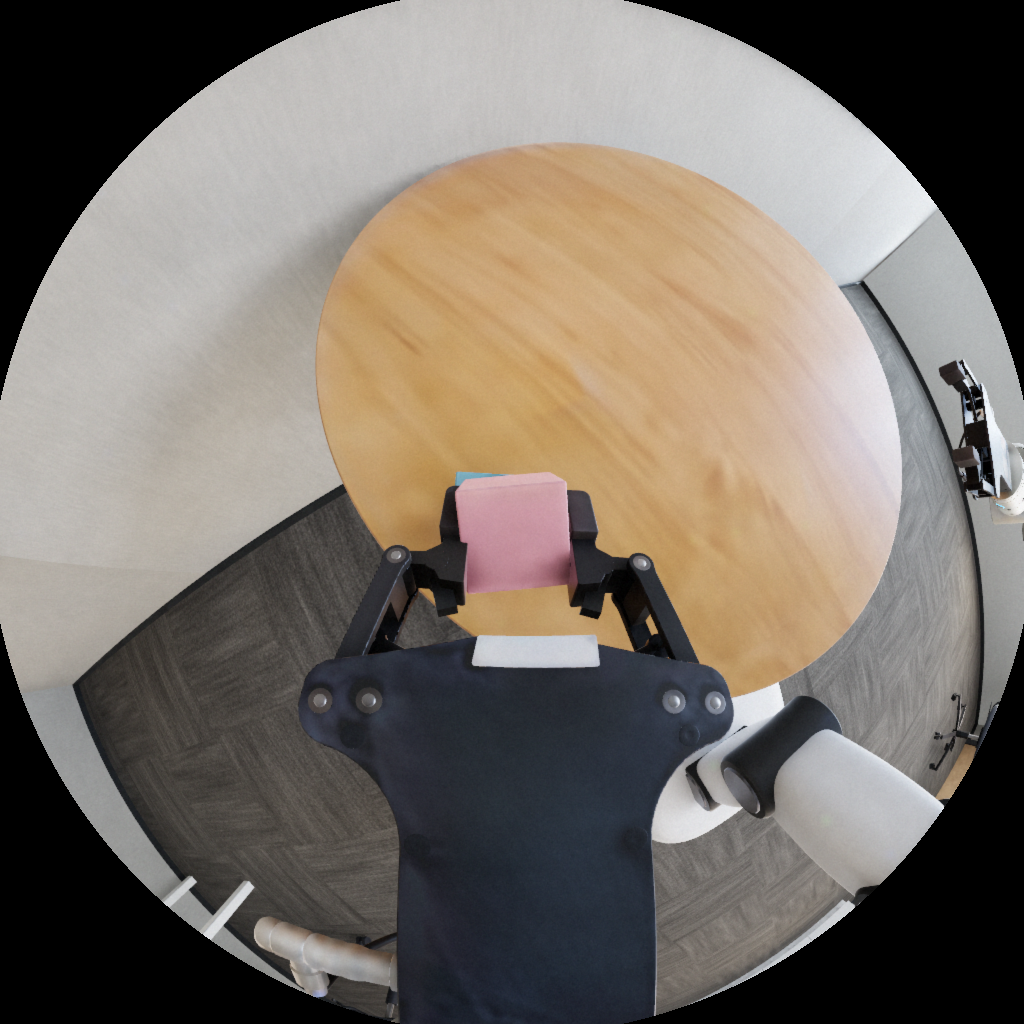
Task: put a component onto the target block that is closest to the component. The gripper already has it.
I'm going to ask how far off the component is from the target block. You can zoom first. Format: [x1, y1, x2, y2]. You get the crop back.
[390, 400, 620, 630]
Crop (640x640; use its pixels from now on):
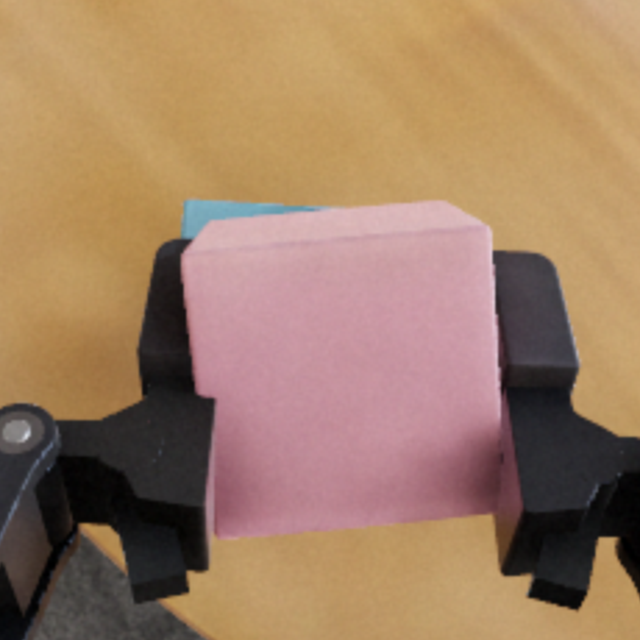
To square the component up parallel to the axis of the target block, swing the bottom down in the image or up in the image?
Down
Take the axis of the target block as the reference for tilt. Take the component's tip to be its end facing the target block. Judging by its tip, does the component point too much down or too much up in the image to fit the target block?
up
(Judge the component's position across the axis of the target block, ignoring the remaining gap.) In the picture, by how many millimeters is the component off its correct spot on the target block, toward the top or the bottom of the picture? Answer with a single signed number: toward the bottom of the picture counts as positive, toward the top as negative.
+3 mm
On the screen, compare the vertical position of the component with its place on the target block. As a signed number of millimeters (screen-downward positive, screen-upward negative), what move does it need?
-3 mm
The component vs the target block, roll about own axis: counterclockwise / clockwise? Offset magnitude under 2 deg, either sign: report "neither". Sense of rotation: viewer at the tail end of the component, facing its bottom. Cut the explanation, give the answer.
Counterclockwise
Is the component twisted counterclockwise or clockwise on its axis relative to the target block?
Counterclockwise
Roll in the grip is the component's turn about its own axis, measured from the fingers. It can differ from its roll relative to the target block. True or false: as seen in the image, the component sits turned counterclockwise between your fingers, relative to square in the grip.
True
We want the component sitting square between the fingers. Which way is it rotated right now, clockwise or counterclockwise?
Right now it's rotated counterclockwise, by 8°.
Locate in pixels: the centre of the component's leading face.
[337, 326]
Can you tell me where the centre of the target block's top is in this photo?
[284, 311]
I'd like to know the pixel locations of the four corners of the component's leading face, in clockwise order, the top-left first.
[206, 220], [446, 199], [460, 427], [232, 448]
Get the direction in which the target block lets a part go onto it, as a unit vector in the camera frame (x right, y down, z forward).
[-0.04, 0.16, 0.99]
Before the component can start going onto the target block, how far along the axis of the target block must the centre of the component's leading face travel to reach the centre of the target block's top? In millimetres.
Unclear from nearly end-on: roughly 4 to 18 mm. A look from the side would settle it.
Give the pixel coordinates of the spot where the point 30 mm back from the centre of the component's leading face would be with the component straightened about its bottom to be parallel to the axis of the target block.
[350, 281]
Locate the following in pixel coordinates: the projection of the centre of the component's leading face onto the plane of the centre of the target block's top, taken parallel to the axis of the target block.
[334, 334]
